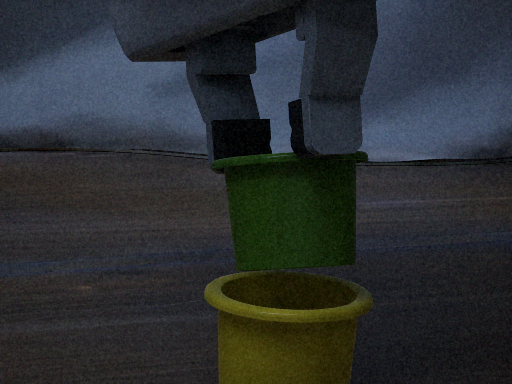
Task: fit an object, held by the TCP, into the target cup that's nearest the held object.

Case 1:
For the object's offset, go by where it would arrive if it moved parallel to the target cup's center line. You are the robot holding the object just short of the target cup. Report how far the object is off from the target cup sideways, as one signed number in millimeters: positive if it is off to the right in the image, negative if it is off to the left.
+1.9 mm
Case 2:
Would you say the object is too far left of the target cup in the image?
No
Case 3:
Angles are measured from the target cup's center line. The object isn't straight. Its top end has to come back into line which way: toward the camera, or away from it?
toward
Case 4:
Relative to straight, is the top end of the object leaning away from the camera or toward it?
It leans 13.3 degrees away from the camera.
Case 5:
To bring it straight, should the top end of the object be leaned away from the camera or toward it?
Lean it 13.3 degrees toward the camera.
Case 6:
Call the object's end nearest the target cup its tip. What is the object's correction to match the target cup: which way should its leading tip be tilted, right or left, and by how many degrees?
Left, 6.5 degrees
